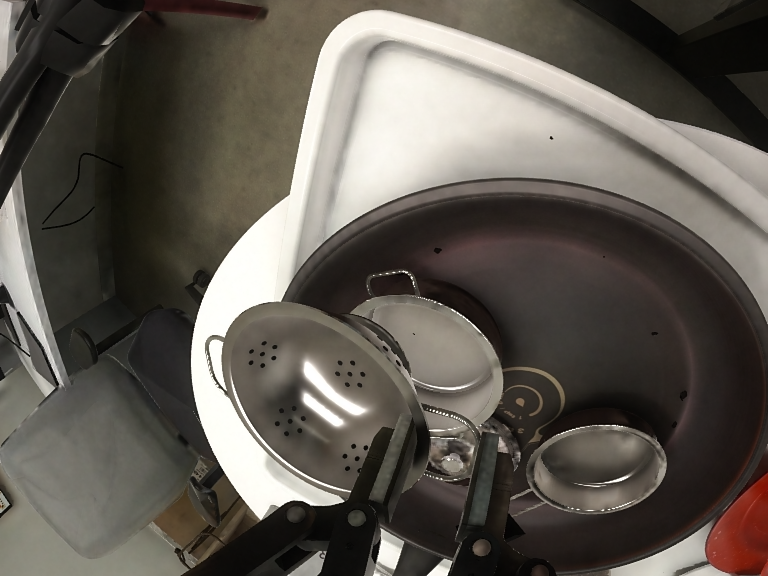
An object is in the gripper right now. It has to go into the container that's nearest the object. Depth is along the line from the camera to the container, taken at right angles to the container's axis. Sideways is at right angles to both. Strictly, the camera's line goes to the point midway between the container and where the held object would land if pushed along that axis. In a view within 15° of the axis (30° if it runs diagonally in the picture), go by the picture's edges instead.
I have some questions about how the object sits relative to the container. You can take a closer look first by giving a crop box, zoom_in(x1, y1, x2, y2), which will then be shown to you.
zoom_in(260, 90, 620, 450)
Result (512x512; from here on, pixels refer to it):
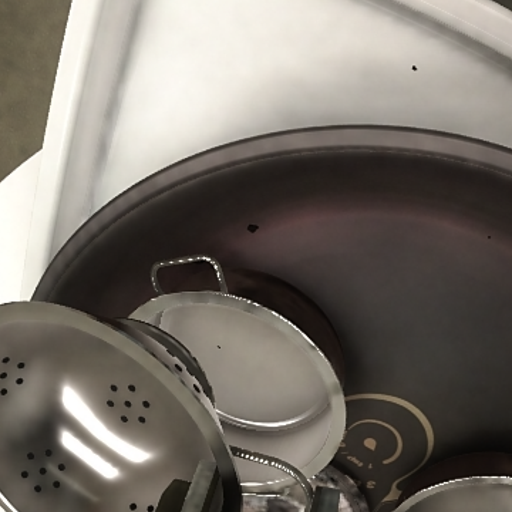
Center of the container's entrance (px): (220, 403)
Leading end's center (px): (137, 393)
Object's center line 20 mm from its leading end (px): (108, 425)
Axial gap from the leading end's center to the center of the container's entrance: 32 mm
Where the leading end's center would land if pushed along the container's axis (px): (176, 343)
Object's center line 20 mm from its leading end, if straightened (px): (108, 430)
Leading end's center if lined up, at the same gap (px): (188, 458)
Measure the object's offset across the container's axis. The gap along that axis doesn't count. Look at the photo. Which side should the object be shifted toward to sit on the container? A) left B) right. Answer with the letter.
B
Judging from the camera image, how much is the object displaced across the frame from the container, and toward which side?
27 mm toward the left
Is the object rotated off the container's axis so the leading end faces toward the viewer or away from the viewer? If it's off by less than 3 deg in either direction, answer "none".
Away
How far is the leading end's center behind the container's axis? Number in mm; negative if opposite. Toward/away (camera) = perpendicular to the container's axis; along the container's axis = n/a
-14
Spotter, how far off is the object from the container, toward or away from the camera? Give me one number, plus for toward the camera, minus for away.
+14 mm
